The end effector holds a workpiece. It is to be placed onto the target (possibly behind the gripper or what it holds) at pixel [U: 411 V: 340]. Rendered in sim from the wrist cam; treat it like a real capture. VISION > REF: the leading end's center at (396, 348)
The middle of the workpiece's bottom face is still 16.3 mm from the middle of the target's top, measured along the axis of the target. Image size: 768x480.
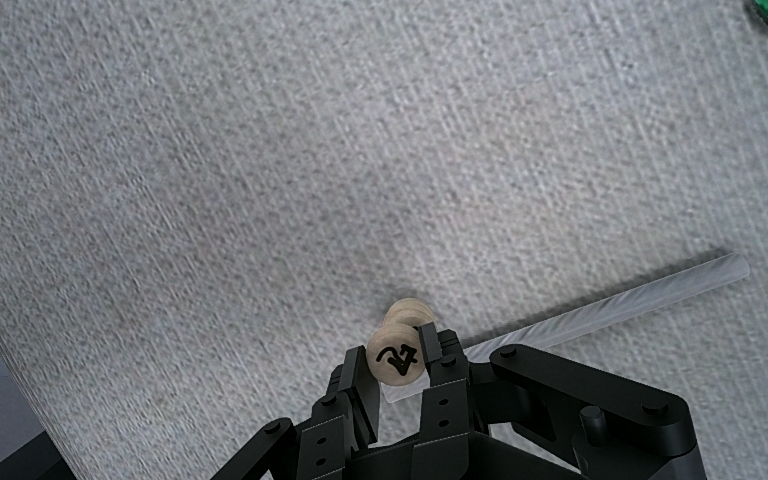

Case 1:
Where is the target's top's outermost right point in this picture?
(437, 340)

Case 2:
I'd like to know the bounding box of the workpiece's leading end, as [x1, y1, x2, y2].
[368, 321, 424, 373]

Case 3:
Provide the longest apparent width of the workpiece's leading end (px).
57

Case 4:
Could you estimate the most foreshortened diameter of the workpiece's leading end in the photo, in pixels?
51

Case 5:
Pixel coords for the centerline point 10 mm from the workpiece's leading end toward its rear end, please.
(397, 360)

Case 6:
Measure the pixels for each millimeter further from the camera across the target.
2.1

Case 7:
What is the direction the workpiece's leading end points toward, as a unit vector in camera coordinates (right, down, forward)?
[-0.01, -0.26, 0.97]

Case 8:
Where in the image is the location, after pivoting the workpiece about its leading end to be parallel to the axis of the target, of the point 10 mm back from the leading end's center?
(396, 357)

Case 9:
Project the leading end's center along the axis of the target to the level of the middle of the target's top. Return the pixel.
(397, 335)

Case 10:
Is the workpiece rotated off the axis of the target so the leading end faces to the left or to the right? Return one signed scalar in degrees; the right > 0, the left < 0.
-3

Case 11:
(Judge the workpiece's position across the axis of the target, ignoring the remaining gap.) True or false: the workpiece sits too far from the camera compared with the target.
False

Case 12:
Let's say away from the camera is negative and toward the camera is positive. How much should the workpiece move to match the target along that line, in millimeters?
-3 mm
